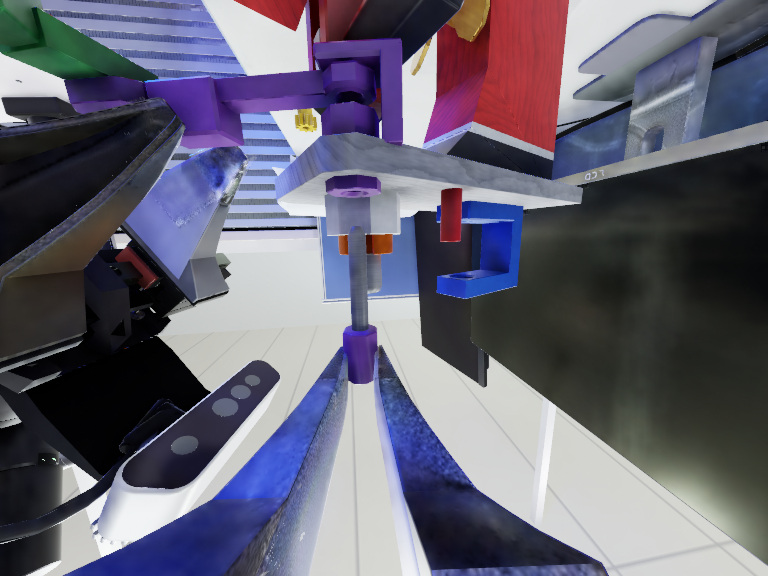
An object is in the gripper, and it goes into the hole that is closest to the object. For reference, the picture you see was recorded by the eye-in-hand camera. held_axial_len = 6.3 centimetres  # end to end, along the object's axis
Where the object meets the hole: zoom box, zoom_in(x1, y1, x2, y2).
zoom_in(250, 170, 410, 330)
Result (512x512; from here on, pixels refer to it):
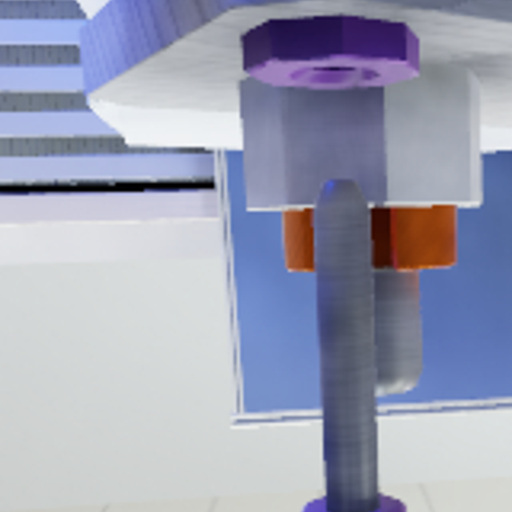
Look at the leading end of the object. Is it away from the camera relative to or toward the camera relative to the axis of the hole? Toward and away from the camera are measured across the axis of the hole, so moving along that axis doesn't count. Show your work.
Leading end at (340, 179), hole at (333, 75)
Gap along the axis ≈ 11.0 mm
Pushed straight in, it lands at (335, 83)
Its miss has a component of 8.4 px away from the camera
Scale that way ≈ 1.53 px/mm
Offset = 8.4 / 1.53 = 5.5 mm
Answer: away
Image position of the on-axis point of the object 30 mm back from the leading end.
(349, 422)
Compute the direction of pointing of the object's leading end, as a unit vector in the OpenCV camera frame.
[-0.02, -0.98, -0.19]
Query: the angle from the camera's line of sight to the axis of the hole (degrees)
80°
